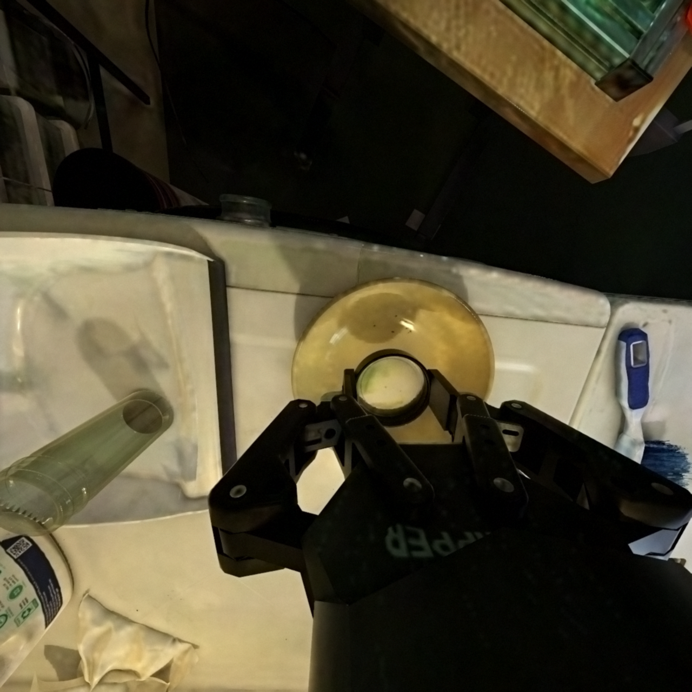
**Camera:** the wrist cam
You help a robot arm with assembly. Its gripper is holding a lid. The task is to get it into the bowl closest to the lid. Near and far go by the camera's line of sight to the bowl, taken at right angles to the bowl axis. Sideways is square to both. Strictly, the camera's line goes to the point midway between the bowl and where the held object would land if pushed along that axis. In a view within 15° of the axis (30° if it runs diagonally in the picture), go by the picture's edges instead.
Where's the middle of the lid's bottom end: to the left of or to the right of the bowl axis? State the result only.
Left
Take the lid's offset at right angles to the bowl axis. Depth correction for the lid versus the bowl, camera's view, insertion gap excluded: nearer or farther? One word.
farther
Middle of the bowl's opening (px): (392, 382)
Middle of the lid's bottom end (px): (388, 384)
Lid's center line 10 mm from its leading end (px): (391, 390)
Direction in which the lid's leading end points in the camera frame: [-0.03, -0.27, 0.96]
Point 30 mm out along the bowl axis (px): (402, 402)
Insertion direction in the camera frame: [-0.01, -0.27, 0.96]
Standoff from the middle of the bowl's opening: 10 mm
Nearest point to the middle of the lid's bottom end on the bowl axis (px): (395, 388)
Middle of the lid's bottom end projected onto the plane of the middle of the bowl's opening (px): (386, 378)
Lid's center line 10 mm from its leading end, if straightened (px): (391, 390)
